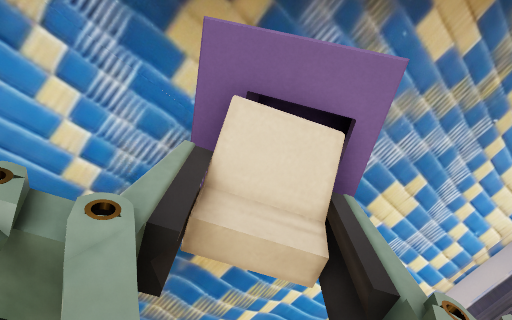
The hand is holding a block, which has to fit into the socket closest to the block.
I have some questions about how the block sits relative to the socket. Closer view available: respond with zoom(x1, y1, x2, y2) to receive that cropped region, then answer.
zoom(190, 20, 450, 280)
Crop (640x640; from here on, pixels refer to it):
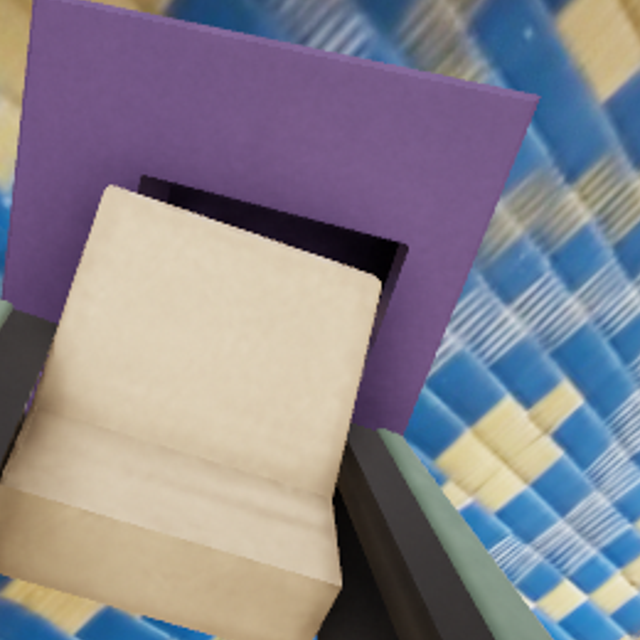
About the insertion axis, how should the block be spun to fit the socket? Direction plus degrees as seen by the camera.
CCW 7°
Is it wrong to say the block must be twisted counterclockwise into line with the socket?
No
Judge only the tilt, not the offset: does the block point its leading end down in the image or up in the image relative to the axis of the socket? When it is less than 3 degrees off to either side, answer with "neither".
neither
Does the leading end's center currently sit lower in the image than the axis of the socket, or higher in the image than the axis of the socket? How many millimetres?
higher, 1 mm
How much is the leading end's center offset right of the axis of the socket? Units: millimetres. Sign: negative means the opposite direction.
-4
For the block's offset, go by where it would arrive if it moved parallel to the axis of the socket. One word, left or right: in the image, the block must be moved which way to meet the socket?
right
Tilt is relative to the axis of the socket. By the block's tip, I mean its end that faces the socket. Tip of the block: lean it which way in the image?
Right
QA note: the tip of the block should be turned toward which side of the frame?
Right
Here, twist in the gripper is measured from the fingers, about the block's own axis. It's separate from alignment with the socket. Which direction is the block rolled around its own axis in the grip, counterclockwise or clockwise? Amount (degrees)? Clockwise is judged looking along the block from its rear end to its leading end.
counterclockwise, 2 degrees
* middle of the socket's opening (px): (236, 333)
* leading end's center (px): (196, 356)
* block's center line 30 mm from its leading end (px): (199, 439)
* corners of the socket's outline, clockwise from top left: (140, 173), (410, 245), (324, 481), (98, 403)
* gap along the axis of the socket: 15 mm
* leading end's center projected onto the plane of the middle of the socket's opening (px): (216, 328)
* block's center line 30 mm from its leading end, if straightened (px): (141, 431)
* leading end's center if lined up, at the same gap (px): (218, 361)
